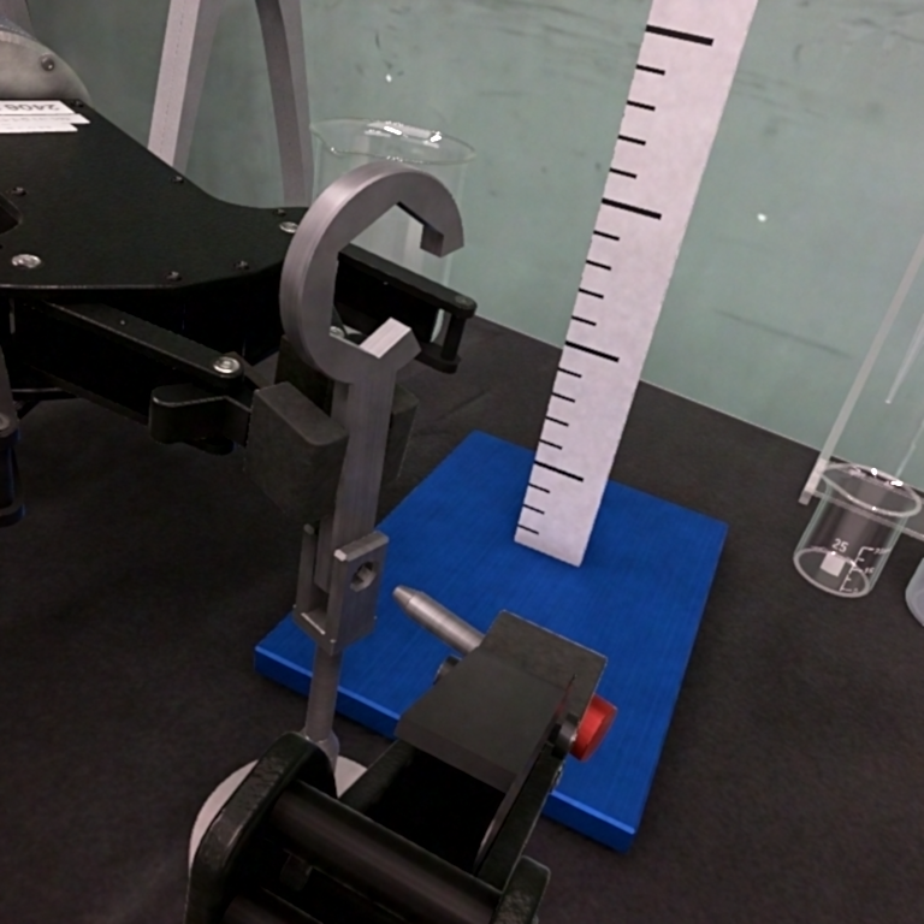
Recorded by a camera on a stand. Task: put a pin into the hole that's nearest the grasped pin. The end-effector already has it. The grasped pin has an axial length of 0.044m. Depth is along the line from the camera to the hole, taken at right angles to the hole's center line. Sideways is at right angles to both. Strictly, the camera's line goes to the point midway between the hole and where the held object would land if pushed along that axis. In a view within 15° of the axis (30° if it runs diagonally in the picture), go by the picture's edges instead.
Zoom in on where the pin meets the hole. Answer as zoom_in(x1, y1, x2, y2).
zoom_in(300, 490, 520, 710)
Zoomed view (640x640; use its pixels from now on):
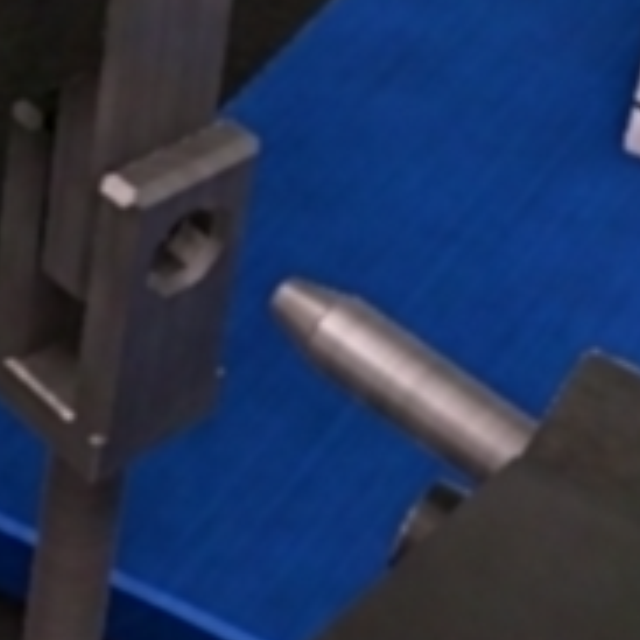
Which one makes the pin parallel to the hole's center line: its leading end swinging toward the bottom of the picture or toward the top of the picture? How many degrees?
4° up
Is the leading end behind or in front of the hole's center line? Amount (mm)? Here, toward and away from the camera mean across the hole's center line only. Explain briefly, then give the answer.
Leading end at (281, 294), hole at (188, 247)
Gap along the axis ≈ 11.2 mm
Pushed straight in, it lands at (164, 197)
Its miss has a component of 50.9 px toward the viewer
Scale that way ≈ 7.84 px/mm
Offset = 50.9 / 7.84 = 6.5 mm
Answer: 6.5 mm in front
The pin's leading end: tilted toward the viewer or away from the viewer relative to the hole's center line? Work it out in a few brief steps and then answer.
If it were straight, the pin would be seen about 62° from end-on
It's seen about 66° from end-on
Its rear end leans 66 - 62 = 4° away from the viewer, so its leading end points toward the viewer
Answer: Toward
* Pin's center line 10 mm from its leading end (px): (403, 381)
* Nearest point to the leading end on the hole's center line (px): (302, 343)
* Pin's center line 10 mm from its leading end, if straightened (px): (393, 387)
